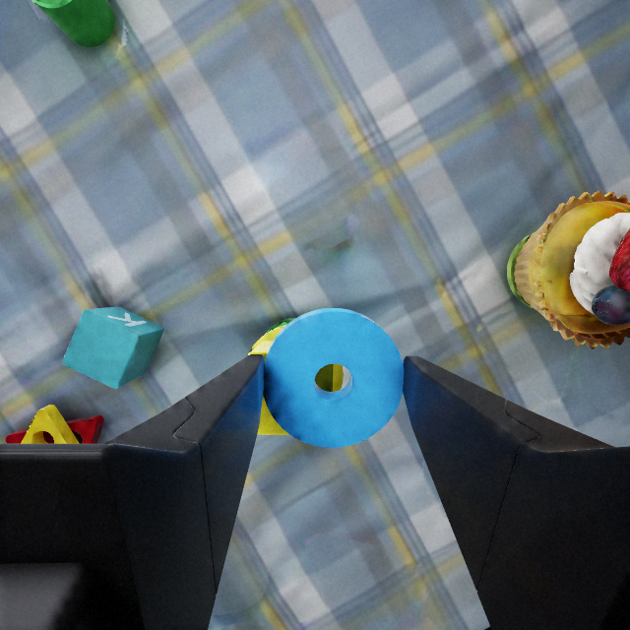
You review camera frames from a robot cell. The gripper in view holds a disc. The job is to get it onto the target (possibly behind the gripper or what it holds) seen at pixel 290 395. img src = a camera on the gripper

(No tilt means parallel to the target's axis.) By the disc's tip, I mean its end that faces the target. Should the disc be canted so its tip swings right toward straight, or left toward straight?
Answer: Right
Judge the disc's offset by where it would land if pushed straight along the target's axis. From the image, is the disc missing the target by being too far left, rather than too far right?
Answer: No
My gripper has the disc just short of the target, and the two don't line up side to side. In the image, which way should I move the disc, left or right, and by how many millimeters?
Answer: Left, 13 mm
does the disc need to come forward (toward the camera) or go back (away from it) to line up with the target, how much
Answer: back, 11 mm
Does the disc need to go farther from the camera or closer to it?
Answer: Farther from the camera, by 11 mm.
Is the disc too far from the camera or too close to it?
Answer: Too close to the camera, by 11 mm.
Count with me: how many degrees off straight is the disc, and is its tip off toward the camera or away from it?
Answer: 6 degrees, toward the camera.
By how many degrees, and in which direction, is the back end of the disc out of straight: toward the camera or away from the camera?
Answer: 6°, away from the camera
